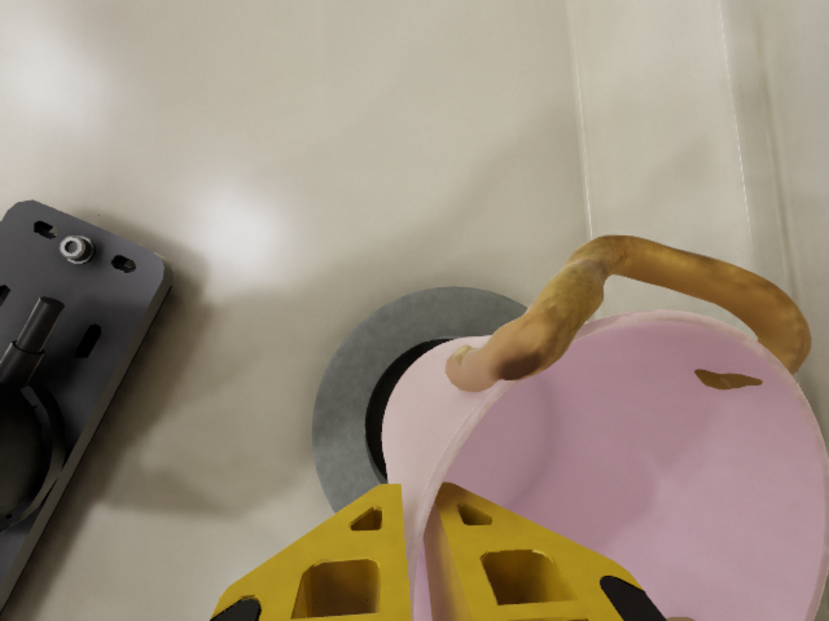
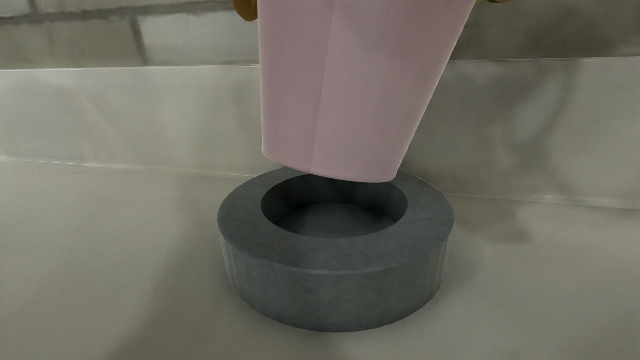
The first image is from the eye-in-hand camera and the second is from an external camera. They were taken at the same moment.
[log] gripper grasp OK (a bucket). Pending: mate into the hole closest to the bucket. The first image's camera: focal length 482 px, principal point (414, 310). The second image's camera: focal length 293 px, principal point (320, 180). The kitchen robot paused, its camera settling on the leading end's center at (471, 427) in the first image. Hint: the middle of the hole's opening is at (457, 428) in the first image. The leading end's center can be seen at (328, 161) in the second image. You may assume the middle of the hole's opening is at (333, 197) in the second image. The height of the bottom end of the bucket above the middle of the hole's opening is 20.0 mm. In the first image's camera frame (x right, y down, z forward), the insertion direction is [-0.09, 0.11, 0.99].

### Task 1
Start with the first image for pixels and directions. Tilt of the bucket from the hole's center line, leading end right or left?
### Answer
Left
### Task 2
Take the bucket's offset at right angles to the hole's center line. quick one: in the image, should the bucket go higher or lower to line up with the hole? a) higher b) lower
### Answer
b
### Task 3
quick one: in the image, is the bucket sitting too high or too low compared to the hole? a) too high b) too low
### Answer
a
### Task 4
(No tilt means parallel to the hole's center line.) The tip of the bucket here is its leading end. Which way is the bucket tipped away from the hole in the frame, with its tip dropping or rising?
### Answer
rising
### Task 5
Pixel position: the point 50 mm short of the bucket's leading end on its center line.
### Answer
(540, 480)
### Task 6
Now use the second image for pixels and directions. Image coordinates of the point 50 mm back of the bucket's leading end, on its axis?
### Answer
(348, 60)
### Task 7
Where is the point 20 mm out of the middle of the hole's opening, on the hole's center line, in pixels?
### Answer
(332, 162)
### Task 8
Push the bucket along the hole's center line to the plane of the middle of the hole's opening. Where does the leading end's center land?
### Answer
(329, 195)
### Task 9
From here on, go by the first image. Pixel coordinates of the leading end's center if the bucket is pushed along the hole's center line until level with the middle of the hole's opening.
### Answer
(461, 421)
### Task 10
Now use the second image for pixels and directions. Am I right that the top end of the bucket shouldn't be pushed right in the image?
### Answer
Yes
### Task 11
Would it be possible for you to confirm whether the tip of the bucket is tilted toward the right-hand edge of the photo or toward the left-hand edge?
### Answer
It is tilted toward the left-hand edge.
